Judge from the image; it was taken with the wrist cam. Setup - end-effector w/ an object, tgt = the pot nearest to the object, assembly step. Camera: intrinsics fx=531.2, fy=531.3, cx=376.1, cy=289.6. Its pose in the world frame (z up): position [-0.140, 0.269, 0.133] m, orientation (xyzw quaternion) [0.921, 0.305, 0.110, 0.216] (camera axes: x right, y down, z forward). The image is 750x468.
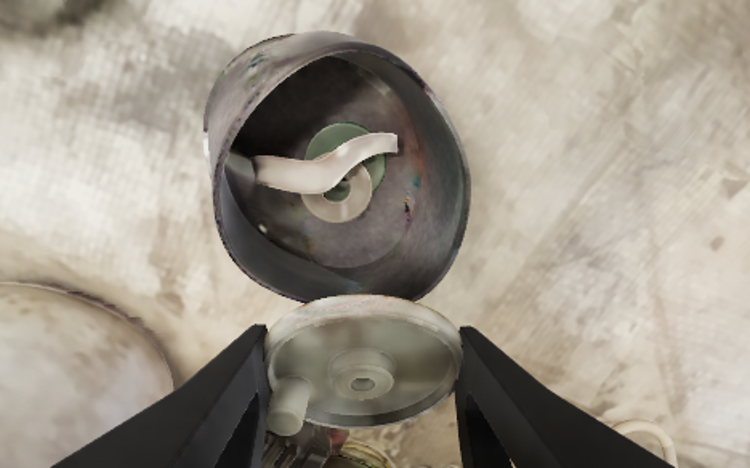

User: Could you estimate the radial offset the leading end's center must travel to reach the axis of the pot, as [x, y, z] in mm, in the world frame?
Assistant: [-15.5, 18.1, 0.0]

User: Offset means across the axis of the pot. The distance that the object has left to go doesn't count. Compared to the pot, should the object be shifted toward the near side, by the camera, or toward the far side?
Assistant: Toward the near side, 23.8 mm.

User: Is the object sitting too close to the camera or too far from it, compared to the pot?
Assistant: Too far

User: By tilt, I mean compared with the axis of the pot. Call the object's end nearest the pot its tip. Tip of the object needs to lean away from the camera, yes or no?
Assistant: Yes

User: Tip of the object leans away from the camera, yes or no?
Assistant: No

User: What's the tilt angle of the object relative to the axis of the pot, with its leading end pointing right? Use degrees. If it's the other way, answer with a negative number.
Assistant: 3

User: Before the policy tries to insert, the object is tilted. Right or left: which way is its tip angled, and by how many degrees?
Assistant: Right, 3 degrees

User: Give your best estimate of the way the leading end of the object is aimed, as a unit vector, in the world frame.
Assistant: [-0.17, 0.27, -0.95]

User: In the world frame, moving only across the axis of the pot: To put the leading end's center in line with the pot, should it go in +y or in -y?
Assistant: +y

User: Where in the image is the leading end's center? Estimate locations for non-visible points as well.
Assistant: x=362, y=356

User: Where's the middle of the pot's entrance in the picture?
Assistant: x=350, y=198

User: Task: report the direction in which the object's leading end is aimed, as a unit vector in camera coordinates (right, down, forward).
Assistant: [-0.04, -0.72, 0.69]

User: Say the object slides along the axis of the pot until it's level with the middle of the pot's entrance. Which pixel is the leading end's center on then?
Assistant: x=356, y=277

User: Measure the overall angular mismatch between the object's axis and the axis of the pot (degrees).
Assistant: 18
